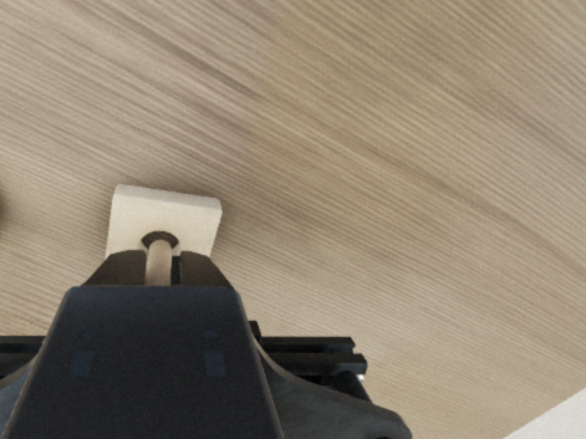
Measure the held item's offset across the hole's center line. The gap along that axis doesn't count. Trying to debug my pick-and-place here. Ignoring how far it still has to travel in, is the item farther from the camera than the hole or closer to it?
Closer
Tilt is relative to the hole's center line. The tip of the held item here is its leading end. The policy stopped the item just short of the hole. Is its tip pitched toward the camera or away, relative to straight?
Its tip is pitched away from the camera.
